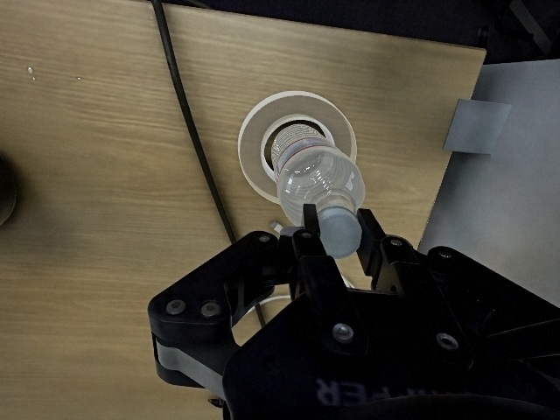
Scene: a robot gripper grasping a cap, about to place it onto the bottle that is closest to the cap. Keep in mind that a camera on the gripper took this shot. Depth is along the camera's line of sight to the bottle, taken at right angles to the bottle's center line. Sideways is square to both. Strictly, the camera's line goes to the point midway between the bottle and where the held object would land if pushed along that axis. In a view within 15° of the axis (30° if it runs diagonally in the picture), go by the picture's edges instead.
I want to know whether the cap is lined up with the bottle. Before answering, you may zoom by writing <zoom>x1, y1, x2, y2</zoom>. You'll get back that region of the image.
<zoom>300, 170, 400, 270</zoom>
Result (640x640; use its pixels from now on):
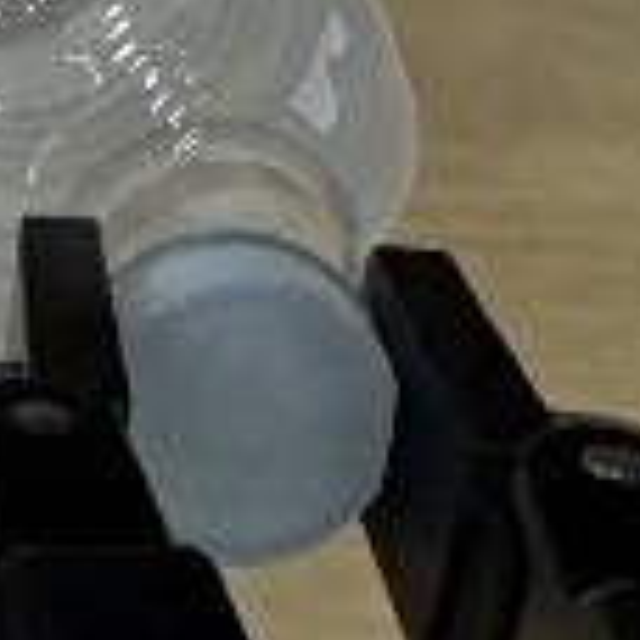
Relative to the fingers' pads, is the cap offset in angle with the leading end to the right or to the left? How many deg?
0°
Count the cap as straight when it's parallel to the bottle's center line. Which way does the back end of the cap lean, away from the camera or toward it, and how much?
Toward the camera, 10 degrees.
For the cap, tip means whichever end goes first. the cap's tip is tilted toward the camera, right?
no
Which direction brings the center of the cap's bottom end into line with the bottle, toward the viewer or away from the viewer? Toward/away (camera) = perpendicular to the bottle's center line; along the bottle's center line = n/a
Toward
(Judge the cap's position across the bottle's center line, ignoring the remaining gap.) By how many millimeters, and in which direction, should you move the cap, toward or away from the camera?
2.4 mm toward the camera
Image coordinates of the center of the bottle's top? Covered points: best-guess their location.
(232, 315)
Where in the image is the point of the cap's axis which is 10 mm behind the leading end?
(238, 420)
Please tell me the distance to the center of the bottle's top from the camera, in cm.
17.3 cm
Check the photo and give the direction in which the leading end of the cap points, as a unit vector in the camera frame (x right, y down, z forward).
[0.03, -0.26, 0.97]
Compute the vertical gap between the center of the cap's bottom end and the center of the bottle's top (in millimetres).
5.5
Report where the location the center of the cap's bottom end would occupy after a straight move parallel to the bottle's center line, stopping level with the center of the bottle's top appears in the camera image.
(205, 355)
